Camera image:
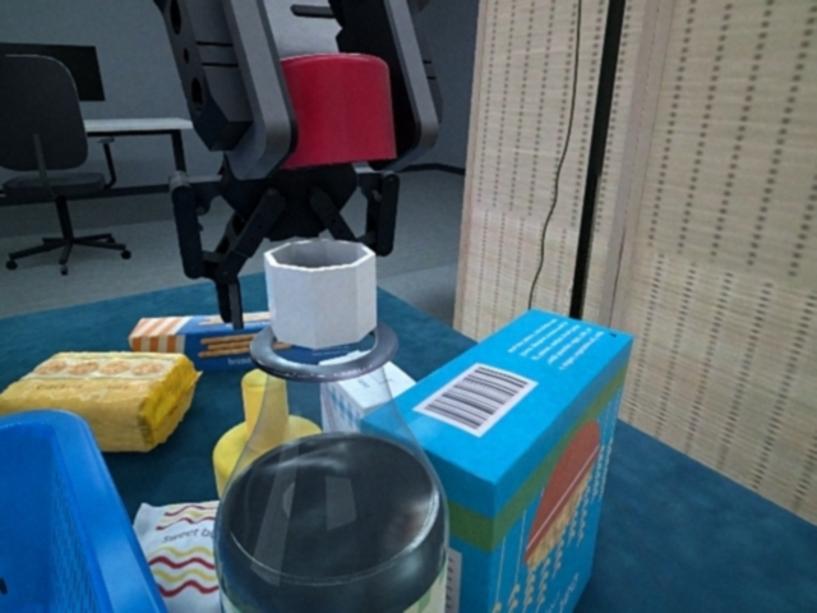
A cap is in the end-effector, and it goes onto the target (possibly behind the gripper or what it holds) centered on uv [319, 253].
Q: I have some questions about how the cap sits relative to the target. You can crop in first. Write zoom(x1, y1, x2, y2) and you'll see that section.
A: zoom(160, 20, 510, 370)
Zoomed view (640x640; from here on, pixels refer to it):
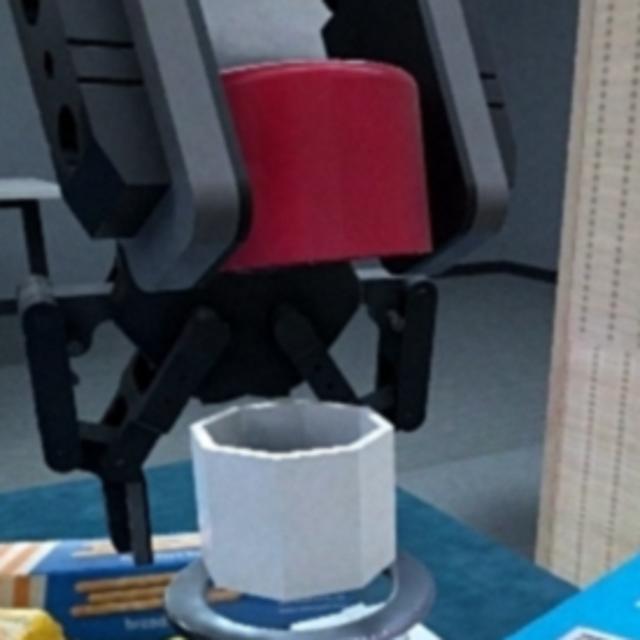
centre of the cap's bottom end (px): (315, 261)
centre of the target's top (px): (292, 426)
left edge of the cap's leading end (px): (195, 272)
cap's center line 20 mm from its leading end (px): (295, 91)
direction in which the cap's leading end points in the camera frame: [0.09, 0.96, 0.25]
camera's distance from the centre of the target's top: 12.2 cm
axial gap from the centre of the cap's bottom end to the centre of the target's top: 17.5 mm
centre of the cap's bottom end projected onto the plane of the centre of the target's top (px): (320, 397)
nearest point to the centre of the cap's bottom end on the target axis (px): (284, 277)
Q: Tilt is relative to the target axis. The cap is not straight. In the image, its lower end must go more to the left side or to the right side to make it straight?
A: left
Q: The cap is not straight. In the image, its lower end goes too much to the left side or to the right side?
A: right
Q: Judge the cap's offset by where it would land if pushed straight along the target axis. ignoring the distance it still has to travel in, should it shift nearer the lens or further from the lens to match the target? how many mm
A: nearer the lens, 13.0 mm
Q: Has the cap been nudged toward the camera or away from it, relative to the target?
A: Away from it
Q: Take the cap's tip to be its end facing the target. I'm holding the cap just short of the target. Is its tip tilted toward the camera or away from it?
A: Toward the camera.
